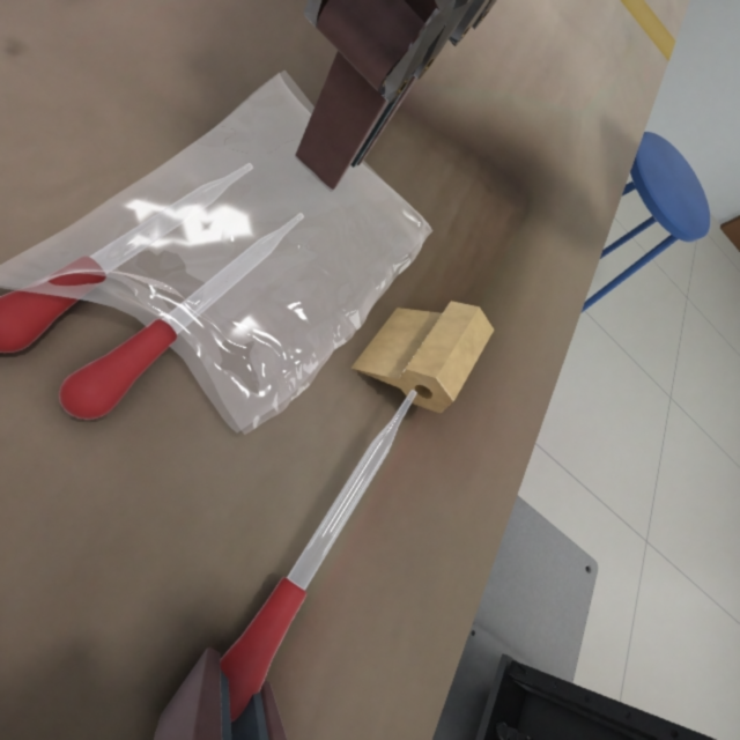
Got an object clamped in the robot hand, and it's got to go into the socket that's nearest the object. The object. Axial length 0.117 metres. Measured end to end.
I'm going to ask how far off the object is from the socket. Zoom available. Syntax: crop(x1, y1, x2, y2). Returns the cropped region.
crop(360, 360, 480, 480)
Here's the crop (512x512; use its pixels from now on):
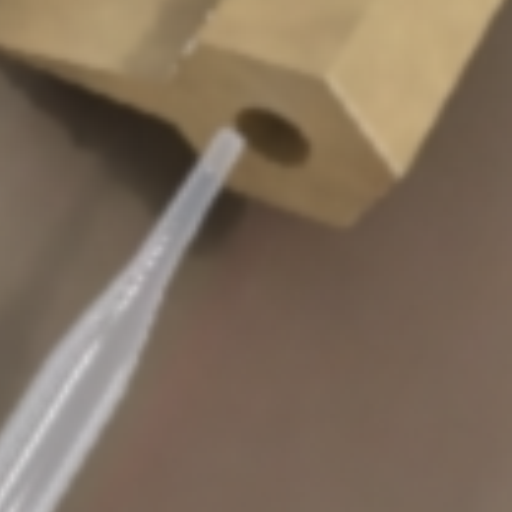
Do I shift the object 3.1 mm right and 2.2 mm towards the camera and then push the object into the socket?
No. Tilt the object's rear end 7 deg towards the camera, pivoting on its leading end. Then make that move, and guide it straight in.
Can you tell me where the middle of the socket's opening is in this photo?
(272,137)
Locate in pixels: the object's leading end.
(231,137)
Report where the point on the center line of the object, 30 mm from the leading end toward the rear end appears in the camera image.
(62,411)
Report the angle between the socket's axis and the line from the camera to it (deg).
58 deg
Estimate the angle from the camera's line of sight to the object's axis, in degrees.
66 deg
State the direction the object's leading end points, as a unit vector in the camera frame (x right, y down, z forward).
[0.52, -0.75, 0.40]
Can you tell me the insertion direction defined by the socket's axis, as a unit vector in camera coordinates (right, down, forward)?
[0.51, -0.69, 0.51]
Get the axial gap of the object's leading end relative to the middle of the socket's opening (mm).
1.0 mm
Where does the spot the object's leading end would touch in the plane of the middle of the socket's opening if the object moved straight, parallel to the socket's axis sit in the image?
(236,130)
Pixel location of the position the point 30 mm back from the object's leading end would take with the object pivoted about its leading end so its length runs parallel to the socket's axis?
(66,397)
